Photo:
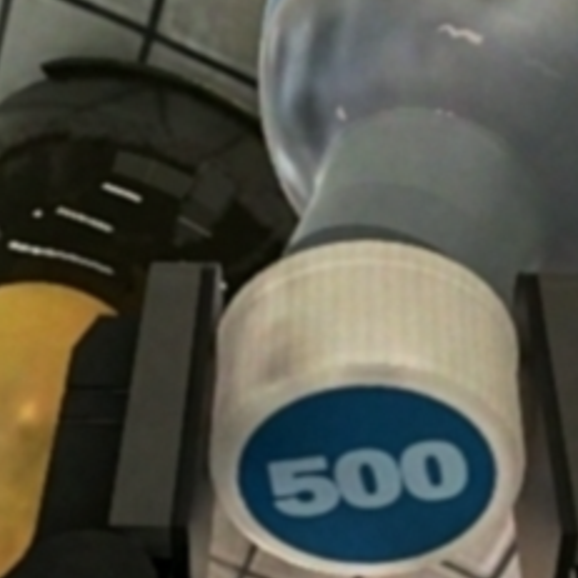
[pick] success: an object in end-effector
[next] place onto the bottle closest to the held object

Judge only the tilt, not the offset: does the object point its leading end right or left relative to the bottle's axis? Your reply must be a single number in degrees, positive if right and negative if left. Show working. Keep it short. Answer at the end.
Leading end at (366, 357)
10 mm back along its center line: (366, 426)
If it were straight, that would be at (334, 424)
The difference has a component of 29.7 px right
At about 10.13 px/mm, that's 29.7 / 10.13 = 2.9 mm
Its rear end leans asin(2.9 / 10) = 17° that way, so its leading end points left
=> -17

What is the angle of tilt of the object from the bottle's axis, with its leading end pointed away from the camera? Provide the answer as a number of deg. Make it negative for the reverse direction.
+7
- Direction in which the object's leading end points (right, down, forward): [-0.01, -0.65, 0.76]
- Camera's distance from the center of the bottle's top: 17.4 cm
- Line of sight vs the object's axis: 43 degrees
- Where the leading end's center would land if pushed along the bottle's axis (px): (384, 319)
